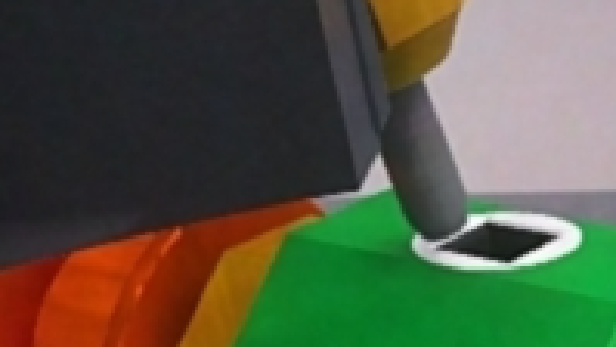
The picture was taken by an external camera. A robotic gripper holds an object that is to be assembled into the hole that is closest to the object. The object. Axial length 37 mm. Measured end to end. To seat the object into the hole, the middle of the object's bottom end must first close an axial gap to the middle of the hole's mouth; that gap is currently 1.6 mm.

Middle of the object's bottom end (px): (446,232)
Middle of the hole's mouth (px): (496,240)
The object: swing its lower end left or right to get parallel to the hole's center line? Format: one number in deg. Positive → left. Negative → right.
17
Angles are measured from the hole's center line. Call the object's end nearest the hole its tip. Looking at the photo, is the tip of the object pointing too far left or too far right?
It's pointing too far right.
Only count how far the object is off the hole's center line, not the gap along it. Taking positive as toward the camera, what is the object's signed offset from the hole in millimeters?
+2.2 mm
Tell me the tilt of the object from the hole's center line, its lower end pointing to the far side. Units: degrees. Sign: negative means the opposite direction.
3
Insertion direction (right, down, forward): [0.07, 0.95, 0.31]
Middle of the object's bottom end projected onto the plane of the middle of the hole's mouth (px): (447,252)
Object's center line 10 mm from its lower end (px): (400,113)
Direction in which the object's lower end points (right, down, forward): [0.36, 0.88, 0.32]
